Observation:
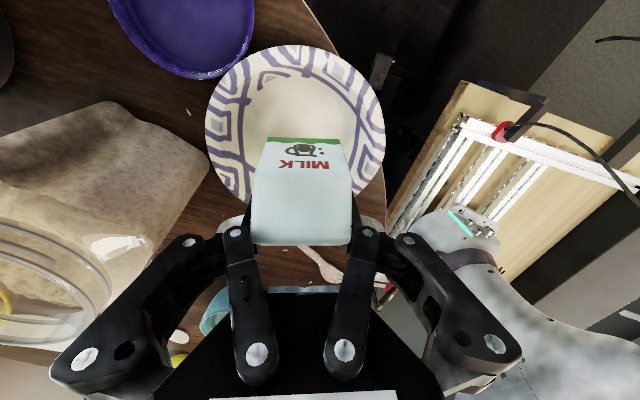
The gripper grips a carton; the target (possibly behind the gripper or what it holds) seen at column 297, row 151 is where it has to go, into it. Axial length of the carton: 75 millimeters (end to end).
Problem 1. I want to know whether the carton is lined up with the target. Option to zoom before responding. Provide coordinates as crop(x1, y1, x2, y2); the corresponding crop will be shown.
crop(160, 0, 480, 320)
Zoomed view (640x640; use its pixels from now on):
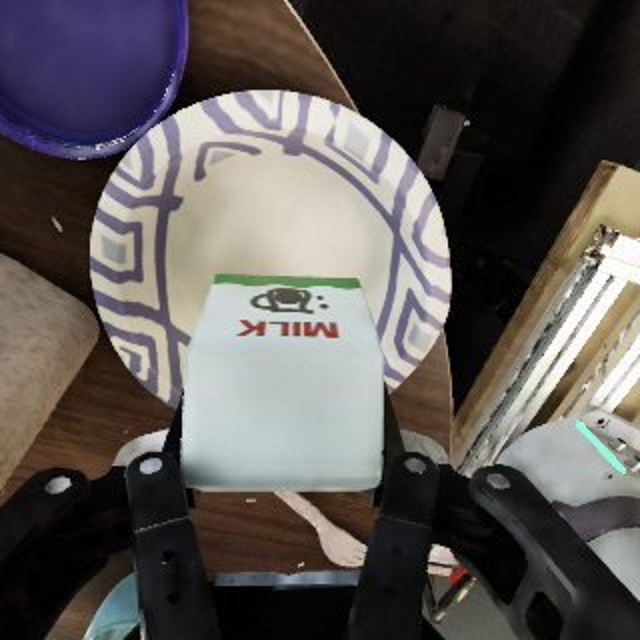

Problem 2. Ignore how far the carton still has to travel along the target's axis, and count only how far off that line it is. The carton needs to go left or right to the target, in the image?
Left

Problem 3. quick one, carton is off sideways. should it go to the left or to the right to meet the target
to the left

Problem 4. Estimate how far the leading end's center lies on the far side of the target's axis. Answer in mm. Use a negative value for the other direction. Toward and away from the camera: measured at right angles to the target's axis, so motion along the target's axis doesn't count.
1.4

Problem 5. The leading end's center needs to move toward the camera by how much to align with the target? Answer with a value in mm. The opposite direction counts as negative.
1.4
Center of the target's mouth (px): [275, 302]
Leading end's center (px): [286, 337]
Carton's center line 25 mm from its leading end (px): [286, 372]
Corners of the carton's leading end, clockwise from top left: [215, 271], [359, 277], [346, 392], [223, 390]
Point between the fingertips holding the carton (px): [285, 397]
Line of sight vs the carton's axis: 28 deg
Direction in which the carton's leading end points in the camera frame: [-0.05, -0.58, 0.81]
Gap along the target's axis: 29.7 mm
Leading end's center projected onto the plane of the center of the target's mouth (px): [286, 305]
